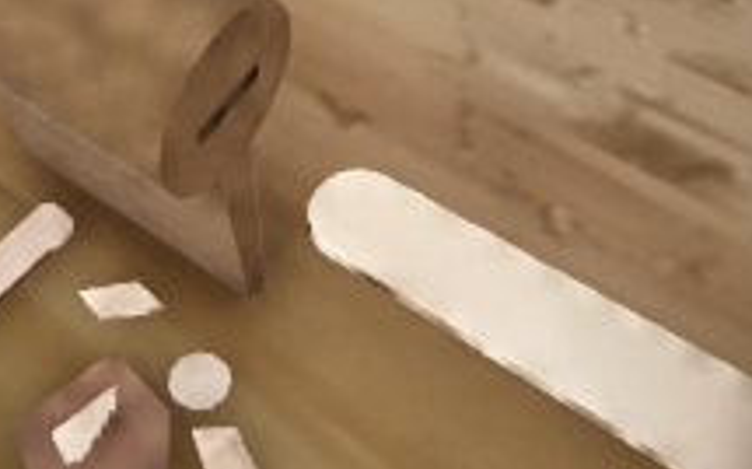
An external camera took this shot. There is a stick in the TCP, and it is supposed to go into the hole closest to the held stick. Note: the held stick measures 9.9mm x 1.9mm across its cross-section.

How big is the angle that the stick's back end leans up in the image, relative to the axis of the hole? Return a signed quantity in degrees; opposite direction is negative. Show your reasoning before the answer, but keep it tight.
Leading end at (317, 192)
30 mm back along its center line: (617, 369)
If it were straight, that would be at (619, 366)
The difference has a component of 4.5 px down in the image
At about 12.01 px/mm, that's 4.5 / 12.01 = 0.4 mm
Its back end leans asin(0.4 / 30) = 1° that way, so its leading end points up in the image
Answer: -1

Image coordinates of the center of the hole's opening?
(228, 104)

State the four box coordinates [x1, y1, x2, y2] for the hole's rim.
[196, 61, 259, 147]

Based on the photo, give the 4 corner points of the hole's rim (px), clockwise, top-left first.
(257, 61), (259, 76), (199, 147), (196, 134)

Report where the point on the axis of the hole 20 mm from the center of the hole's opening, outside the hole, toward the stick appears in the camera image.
(398, 197)

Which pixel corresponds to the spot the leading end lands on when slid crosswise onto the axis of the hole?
(332, 161)

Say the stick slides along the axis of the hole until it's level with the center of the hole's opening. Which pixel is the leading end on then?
(215, 134)

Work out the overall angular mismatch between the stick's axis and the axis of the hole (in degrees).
1 degree
